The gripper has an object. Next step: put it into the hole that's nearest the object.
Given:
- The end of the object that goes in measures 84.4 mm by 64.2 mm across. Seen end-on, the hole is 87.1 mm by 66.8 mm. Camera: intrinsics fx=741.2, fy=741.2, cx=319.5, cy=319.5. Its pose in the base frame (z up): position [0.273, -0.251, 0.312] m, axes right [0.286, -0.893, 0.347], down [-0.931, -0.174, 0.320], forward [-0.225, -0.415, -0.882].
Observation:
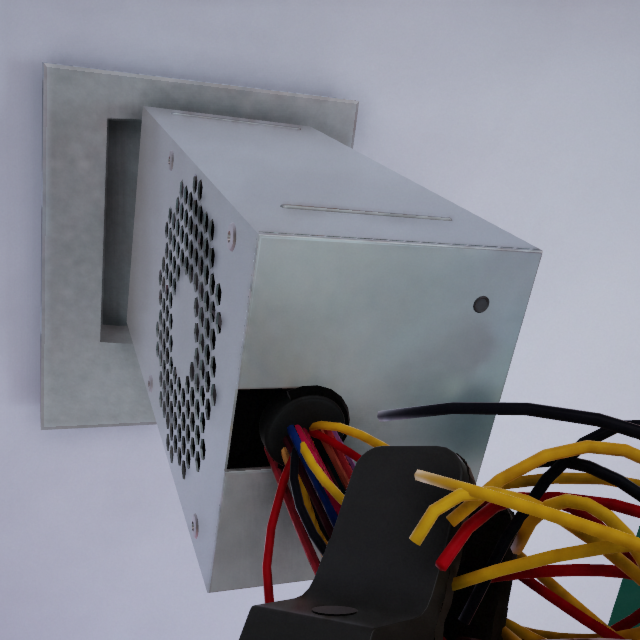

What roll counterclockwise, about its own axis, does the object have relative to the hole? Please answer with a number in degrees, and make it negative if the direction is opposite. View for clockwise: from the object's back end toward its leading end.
-1

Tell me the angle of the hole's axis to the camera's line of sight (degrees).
17 degrees

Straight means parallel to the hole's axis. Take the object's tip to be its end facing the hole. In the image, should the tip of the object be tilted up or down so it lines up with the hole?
down

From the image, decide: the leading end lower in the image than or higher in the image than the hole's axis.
Higher

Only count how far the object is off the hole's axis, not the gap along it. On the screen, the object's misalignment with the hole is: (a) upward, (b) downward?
(a) upward

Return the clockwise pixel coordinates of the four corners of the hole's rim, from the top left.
(107, 116), (284, 133), (262, 342), (99, 343)

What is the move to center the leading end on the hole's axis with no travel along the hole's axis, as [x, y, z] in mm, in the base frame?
[-8.4, 7.3, 0.0]

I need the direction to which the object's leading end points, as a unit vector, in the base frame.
[0.08, 0.02, -1.00]

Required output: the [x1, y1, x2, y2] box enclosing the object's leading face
[126, 105, 310, 323]

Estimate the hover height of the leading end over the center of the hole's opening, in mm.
4.7 mm

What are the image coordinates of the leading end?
(217, 225)

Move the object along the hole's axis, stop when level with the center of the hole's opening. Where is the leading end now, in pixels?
(214, 222)

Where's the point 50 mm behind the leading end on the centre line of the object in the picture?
(251, 268)

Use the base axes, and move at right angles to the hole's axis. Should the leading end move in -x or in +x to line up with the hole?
-x

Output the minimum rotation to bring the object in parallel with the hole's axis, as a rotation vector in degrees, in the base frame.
[-1, 5, 0]

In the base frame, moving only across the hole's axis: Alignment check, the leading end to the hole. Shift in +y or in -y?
+y

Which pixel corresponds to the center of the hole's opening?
(191, 239)
